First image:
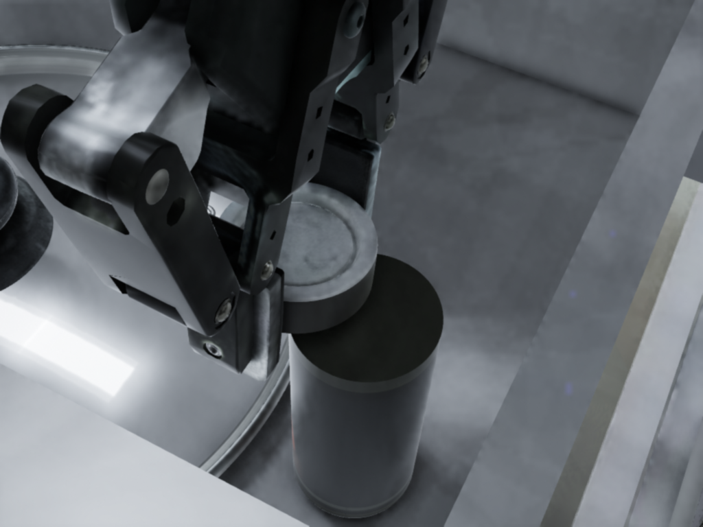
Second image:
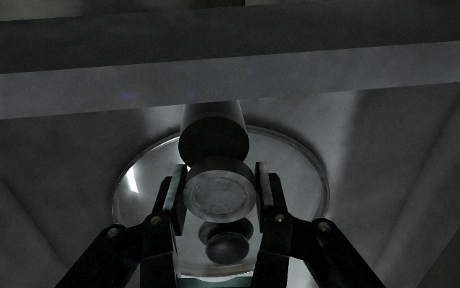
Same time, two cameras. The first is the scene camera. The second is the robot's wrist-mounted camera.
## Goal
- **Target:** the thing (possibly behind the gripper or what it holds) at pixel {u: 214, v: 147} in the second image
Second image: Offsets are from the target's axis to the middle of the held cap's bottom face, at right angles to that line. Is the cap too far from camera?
Yes

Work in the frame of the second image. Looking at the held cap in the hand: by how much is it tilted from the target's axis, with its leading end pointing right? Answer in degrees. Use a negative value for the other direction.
6

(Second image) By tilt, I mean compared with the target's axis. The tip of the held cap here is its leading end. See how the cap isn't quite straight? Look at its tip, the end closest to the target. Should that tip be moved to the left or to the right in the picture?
Left

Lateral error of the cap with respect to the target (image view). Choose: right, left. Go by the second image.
Right
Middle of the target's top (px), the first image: (365, 314)
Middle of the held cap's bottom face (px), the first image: (294, 271)
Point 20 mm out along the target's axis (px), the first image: (369, 268)
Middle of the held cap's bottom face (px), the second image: (220, 183)
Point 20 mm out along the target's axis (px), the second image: (216, 170)
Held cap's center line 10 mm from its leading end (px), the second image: (220, 195)
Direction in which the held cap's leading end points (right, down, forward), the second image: [0.01, -0.57, 0.82]
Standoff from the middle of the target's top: 7.9 mm
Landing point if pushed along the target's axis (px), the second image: (219, 174)
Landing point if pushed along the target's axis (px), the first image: (295, 288)

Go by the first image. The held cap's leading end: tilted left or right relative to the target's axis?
Left

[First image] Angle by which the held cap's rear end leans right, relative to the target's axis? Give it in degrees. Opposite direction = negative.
3
